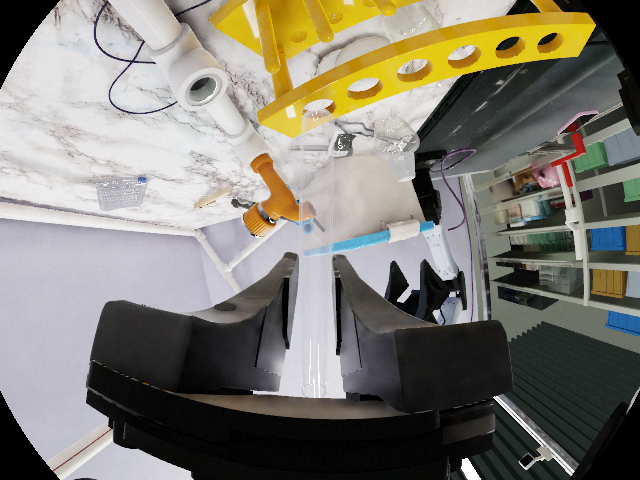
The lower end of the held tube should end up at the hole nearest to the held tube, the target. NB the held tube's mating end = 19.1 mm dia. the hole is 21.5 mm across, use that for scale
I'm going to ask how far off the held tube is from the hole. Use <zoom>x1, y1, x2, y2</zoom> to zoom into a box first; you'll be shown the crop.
<zoom>200, 50, 390, 240</zoom>
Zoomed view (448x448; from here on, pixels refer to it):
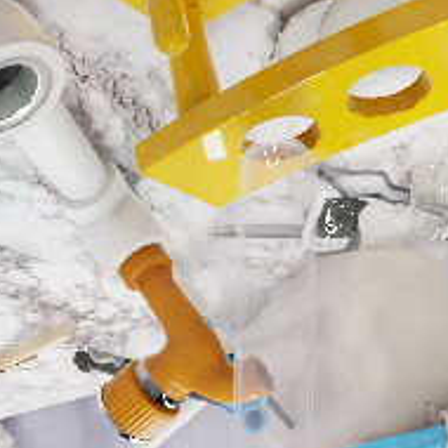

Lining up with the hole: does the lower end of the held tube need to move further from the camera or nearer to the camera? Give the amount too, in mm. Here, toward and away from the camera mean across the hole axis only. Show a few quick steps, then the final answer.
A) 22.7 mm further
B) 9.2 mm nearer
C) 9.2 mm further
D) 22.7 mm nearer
Leading end at (278,137), hole at (281,140)
Gap along the axis ≈ 4.7 mm
Pushed straight in, it lands at (274,123)
Its miss has a component of 18.3 px nearer to the camera
Scale that way ≈ 2.0 px/mm
Offset = 18.3 / 2.0 = 9.2 mm
Answer: C

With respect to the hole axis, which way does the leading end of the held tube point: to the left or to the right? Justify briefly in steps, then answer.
Leading end at (278,137)
50 mm back along its center line: (274,332)
If it were straight, that would be at (325,320)
The difference has a component of 54.0 px to the left
At about 4.24 px/mm, that's 54.0 / 4.24 = 12.7 mm
Its rear end leans asin(12.7 / 50) = 15° that way, so its leading end points to the right
Answer: Right

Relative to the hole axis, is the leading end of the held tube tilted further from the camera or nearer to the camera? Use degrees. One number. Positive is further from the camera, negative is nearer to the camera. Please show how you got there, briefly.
If it were straight, the held tube would be seen about 58° from end-on
It's seen about 70° from end-on
Its rear end leans 70 - 58 = 12° further from the camera, so its leading end points nearer to the camera
Answer: -12
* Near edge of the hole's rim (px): (275,119)
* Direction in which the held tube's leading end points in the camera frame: [0.02, -0.98, -0.19]
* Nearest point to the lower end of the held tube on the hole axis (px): (285,154)
